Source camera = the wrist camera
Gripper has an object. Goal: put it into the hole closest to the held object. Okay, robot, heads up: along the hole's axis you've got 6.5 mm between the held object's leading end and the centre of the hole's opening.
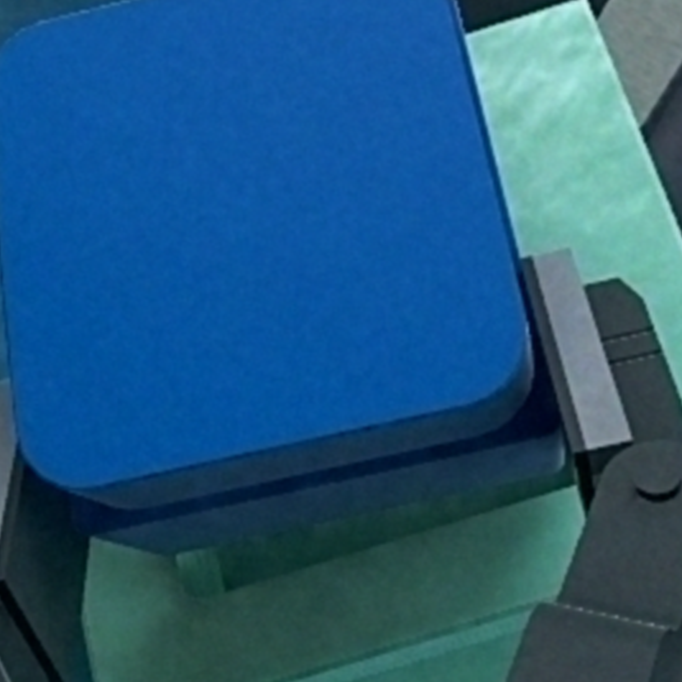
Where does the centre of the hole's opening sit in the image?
(333, 339)
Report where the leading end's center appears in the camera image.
(319, 312)
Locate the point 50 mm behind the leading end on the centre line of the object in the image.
(253, 222)
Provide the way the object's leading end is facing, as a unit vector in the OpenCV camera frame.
[0.17, 0.36, 0.92]
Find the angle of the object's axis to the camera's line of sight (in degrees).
17°
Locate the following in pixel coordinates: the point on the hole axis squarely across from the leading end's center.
(327, 330)
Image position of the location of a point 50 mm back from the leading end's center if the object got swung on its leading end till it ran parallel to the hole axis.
(259, 215)
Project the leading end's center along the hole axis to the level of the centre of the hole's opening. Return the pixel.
(326, 321)
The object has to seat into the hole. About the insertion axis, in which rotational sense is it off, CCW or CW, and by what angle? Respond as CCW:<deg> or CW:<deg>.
CW:5
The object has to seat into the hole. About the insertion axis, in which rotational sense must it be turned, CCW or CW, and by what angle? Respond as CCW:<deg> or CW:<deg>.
CCW:5
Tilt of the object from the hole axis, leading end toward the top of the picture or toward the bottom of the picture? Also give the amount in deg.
up, 1°
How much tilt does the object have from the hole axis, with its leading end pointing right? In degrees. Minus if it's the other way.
+1
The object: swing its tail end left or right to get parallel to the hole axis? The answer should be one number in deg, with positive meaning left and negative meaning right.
-1
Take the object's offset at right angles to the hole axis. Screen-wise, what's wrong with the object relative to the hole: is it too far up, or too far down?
It's too far up on the screen.
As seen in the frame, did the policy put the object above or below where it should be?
Above
